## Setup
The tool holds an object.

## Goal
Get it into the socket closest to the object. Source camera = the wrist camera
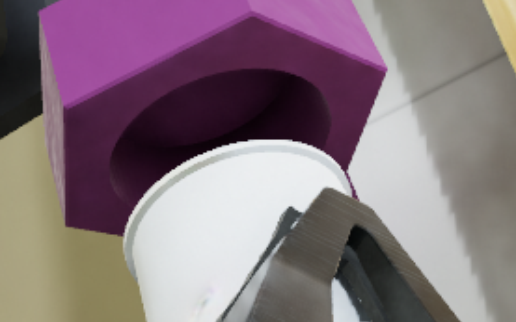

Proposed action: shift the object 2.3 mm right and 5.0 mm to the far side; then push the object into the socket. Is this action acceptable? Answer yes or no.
No. Tilt the object's tail end 8° to the far side, pivoting on its leading end. Then make that move, and slide it straight in.
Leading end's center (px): (239, 226)
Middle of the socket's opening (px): (223, 152)
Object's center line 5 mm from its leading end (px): (245, 243)
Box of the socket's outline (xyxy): [109, 68, 331, 220]
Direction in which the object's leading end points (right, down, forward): [-0.29, -0.73, 0.61]
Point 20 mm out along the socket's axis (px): (249, 222)
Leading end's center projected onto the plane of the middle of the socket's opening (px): (208, 143)
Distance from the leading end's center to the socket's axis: 5.5 mm
